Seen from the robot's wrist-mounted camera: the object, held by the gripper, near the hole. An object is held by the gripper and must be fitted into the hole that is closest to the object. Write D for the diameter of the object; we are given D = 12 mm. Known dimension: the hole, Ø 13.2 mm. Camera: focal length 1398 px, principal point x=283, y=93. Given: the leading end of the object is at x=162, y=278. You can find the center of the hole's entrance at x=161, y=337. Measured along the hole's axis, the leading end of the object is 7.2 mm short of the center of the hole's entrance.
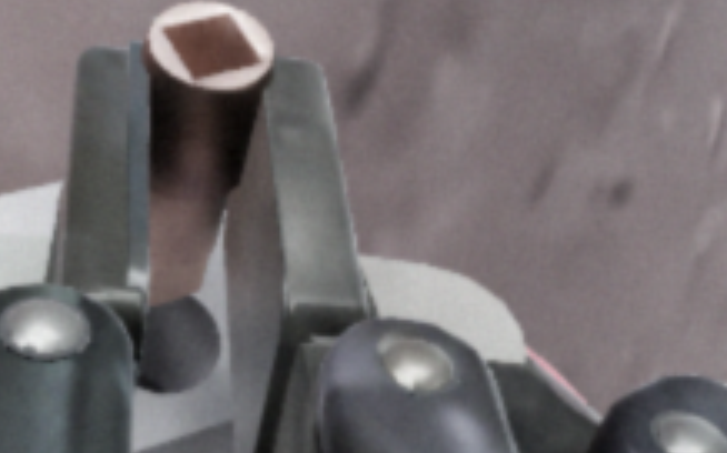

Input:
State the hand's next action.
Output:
Tilt the object's tail end 6.2 deg right and 3.5 deg toward the camera, pivoting on its leading end. Shift the object 2.2 mm right and 2.2 mm toward the camera. Then push it straight in.
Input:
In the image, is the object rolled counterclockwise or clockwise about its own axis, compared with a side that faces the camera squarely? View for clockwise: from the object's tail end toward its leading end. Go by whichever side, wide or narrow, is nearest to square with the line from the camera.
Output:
Counterclockwise
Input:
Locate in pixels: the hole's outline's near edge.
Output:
x=140, y=389
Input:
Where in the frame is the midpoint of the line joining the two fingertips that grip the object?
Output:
x=185, y=139
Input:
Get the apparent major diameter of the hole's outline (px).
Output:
123
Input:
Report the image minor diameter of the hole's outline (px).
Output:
106
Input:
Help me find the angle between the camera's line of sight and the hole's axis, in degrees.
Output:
31.5
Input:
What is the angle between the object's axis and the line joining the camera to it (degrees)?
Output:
37.7
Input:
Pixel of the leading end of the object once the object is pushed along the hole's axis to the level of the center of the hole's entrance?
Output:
x=149, y=313
